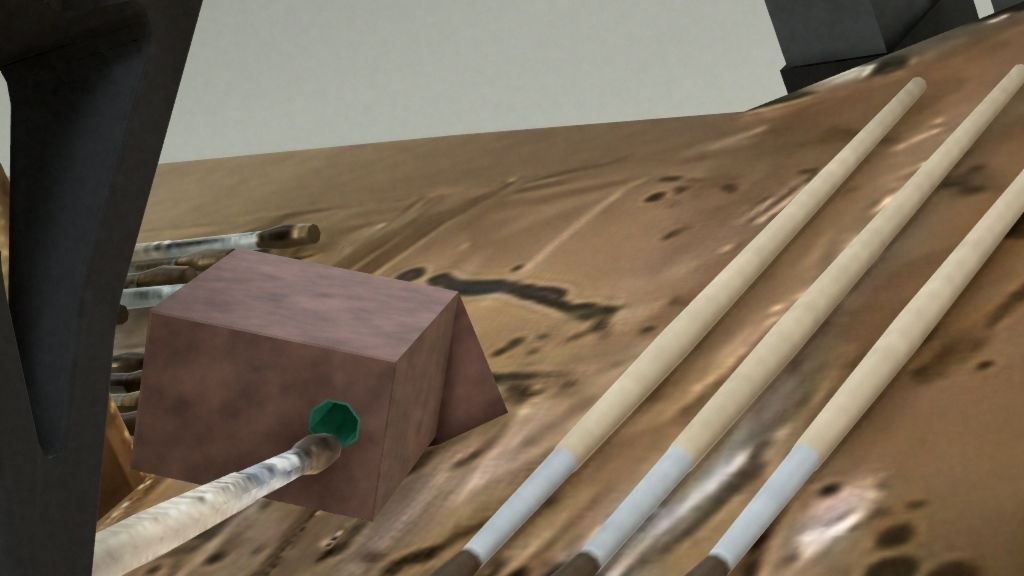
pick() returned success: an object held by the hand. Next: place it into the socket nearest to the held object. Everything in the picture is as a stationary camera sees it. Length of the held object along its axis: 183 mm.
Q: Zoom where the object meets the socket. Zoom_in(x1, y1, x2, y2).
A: zoom_in(260, 350, 450, 540)
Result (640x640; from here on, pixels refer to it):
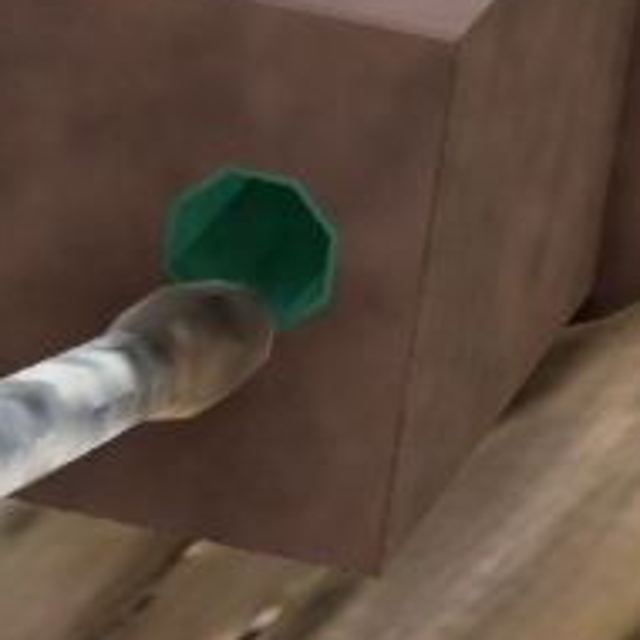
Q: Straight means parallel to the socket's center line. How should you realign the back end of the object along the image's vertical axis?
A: Tilt it down
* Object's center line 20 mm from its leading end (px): x=102, y=389
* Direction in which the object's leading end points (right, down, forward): [0.17, -0.06, 0.98]
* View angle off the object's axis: 16 deg
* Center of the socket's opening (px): x=250, y=251
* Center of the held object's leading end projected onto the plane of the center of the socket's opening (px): x=283, y=264
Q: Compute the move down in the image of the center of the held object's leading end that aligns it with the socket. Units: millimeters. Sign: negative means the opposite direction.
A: -1
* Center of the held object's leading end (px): x=227, y=328
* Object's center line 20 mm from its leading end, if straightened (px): x=103, y=468
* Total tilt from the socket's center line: 9 deg
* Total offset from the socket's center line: 2 mm
